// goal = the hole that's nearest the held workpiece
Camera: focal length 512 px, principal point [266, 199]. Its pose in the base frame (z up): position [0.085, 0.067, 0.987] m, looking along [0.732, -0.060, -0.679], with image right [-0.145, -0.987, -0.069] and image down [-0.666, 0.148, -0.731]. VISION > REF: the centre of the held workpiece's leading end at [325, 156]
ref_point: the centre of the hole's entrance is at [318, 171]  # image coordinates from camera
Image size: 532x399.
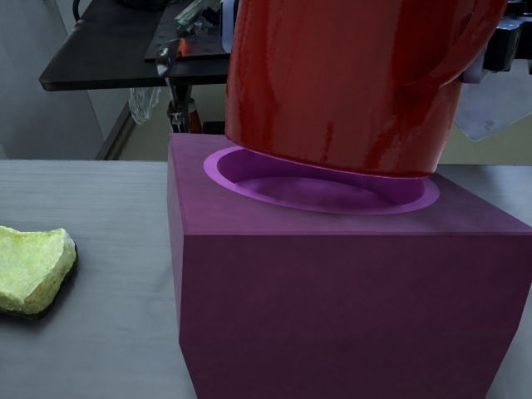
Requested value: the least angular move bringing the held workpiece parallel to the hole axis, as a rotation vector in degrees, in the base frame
[-5, -6, 1]

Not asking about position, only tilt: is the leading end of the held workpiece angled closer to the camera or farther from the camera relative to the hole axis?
Closer

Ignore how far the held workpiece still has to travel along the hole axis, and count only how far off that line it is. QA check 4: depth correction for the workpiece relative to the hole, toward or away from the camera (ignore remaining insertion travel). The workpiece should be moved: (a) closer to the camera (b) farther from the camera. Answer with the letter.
b

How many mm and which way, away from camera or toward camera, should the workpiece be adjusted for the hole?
10.9 mm away from the camera.

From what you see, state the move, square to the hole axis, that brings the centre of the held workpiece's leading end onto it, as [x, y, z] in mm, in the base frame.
[10.1, -1.0, -4.4]

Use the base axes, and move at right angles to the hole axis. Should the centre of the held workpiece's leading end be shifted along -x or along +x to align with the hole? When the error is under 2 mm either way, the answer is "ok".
+x

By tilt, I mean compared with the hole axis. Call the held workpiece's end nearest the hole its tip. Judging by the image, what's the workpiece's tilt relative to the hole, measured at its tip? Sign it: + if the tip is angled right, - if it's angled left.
-3.3°
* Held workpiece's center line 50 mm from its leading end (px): [352, 17]
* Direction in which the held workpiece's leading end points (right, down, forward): [-0.17, 0.96, 0.22]
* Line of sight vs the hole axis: 74.6°
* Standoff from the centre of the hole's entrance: 9.1 mm
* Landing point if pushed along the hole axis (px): [322, 179]
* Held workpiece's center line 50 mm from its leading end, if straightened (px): [344, 14]
